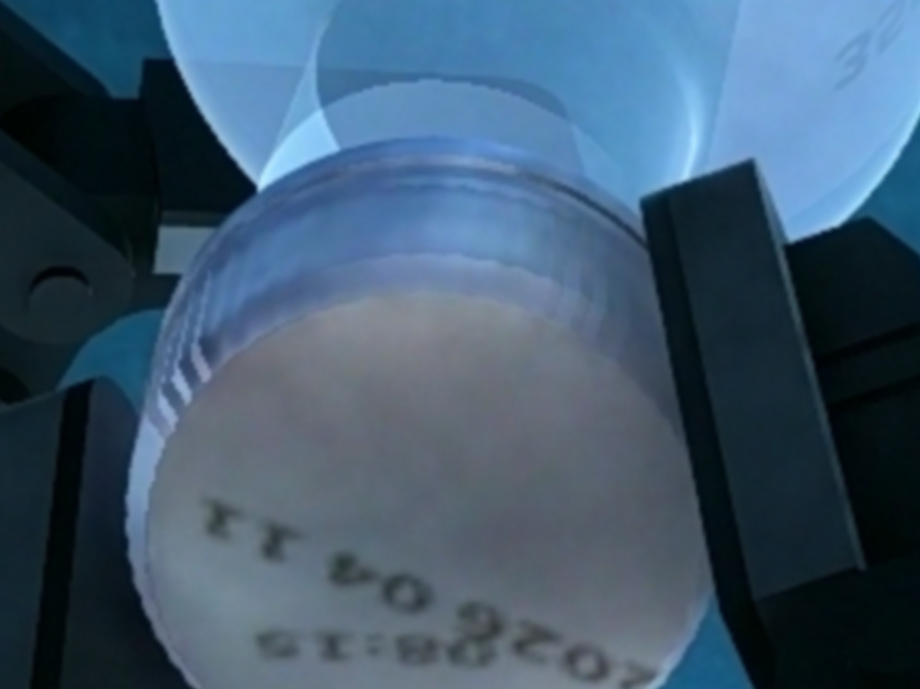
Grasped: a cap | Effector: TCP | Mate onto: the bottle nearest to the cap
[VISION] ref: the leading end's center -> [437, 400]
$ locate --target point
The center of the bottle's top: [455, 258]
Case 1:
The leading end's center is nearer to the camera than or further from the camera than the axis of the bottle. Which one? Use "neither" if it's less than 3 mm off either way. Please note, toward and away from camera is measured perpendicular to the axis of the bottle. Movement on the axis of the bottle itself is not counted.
Further
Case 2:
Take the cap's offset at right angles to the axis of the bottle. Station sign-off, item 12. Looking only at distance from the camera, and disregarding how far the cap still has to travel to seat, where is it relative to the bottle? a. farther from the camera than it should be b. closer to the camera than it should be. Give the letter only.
a
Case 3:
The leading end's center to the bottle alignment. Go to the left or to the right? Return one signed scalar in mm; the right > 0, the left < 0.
-1.7
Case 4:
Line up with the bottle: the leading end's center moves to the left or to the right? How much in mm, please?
1.7 mm left
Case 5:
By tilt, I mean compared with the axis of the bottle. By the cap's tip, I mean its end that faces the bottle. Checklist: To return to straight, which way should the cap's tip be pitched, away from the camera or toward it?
The tip should be pitched 15° toward the camera.
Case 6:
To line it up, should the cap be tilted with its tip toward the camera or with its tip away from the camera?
Tilt it 15° with its tip toward the camera.
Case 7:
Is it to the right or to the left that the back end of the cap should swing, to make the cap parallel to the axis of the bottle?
Left
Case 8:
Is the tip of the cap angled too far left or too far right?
Too far left
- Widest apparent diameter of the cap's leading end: 566 px
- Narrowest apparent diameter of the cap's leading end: 511 px
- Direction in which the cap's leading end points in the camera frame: [-0.06, -0.34, 0.94]
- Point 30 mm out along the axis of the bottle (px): [343, 584]
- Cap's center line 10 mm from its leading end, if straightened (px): [402, 508]
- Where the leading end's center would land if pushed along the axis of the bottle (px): [465, 313]
